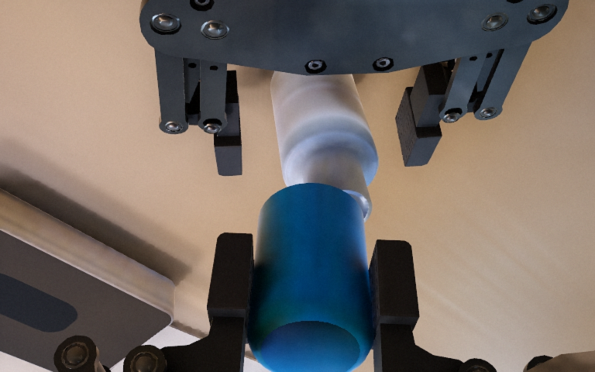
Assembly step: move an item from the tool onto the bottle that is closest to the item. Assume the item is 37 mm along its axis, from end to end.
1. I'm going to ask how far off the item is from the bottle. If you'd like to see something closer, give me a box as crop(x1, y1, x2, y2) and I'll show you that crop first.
crop(180, 132, 420, 372)
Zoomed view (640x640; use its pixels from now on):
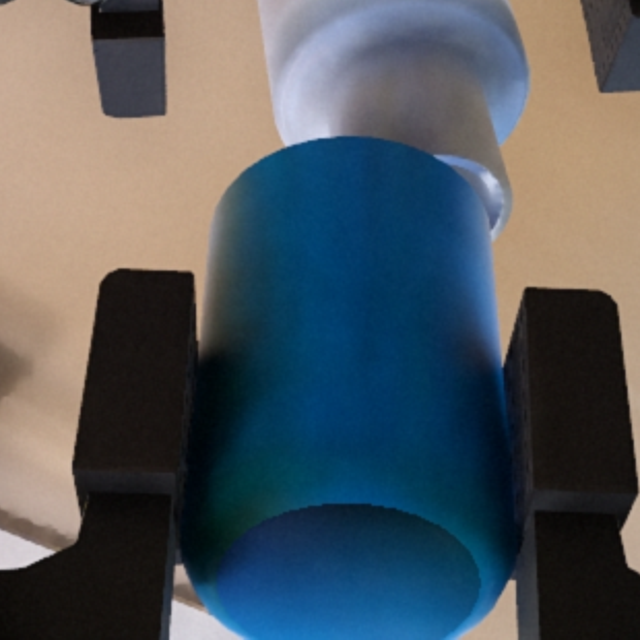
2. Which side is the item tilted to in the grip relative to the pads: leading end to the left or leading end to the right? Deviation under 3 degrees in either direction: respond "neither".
neither
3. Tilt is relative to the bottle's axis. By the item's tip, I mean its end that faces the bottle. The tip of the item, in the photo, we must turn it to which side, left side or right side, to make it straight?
left
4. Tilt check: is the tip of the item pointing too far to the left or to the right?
right
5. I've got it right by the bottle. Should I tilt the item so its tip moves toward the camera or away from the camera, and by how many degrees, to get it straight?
Tip toward the camera, 2.2°
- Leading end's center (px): (350, 243)
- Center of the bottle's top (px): (428, 211)
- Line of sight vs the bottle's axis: 44.5 degrees
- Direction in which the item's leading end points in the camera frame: [0.02, -0.65, 0.76]
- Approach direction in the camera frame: [-0.11, -0.65, 0.75]
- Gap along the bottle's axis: 3.4 mm
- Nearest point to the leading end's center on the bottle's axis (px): (434, 236)
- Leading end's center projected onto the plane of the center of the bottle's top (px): (345, 218)
